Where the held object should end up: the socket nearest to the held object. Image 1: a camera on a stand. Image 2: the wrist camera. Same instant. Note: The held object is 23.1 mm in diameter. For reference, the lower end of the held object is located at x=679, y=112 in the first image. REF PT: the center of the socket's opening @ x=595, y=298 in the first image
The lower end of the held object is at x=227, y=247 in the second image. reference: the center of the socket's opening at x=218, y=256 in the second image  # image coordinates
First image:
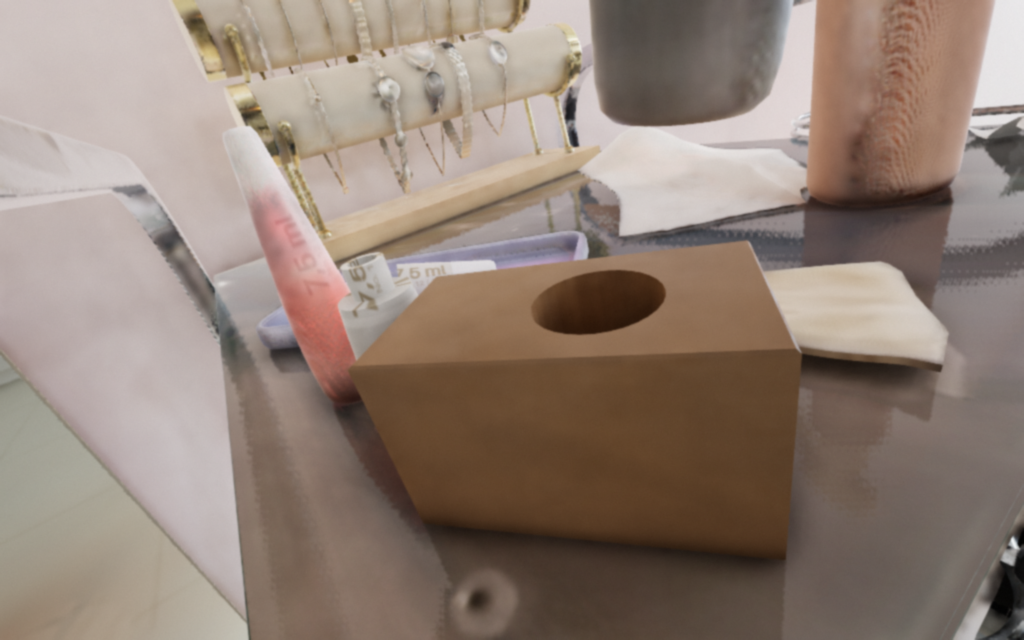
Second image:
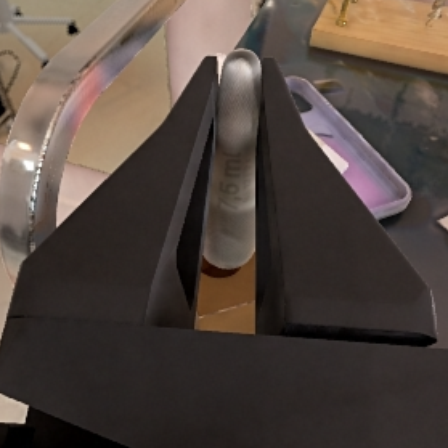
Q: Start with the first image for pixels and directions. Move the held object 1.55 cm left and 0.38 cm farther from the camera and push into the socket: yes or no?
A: No. Tilt the held object's tail end 7° left and 3° farther from the camera, pivoting on its bottom. Then make that move, and guide it straight in.
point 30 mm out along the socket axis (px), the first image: x=566, y=122
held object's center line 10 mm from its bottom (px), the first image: x=685, y=24
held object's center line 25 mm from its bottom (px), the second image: x=229, y=212
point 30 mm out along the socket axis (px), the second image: x=220, y=215
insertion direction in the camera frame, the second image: [0.01, 0.61, 0.79]
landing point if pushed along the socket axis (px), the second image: x=225, y=284
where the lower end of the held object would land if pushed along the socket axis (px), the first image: x=689, y=297
